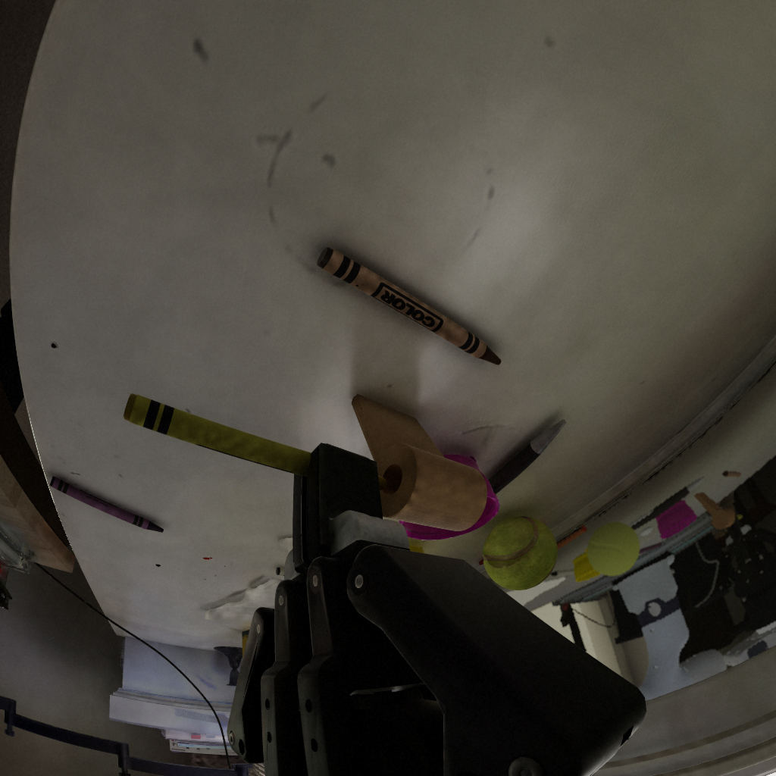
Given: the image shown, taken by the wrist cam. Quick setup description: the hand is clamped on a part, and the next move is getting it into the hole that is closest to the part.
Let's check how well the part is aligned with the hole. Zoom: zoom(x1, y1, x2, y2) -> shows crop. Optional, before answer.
zoom(340, 440, 440, 540)
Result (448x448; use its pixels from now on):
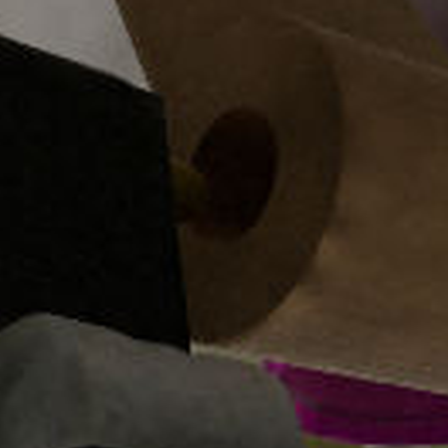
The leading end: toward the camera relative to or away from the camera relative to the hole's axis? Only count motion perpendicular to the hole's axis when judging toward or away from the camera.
away
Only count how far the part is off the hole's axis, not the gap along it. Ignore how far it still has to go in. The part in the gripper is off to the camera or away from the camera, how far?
Away from the camera, 2.6 mm.
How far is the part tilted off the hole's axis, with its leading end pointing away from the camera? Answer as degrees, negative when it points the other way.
1
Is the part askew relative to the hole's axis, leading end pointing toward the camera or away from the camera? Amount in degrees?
1 deg away
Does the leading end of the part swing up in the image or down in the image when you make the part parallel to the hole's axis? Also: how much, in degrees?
1 deg down
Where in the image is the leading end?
(193, 198)
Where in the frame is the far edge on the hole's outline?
(189, 165)
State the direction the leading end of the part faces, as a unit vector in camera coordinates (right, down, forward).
[0.78, 0.33, 0.53]
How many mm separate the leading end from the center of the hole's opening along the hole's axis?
1.0 mm
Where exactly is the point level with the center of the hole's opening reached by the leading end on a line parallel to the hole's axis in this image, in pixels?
(203, 201)
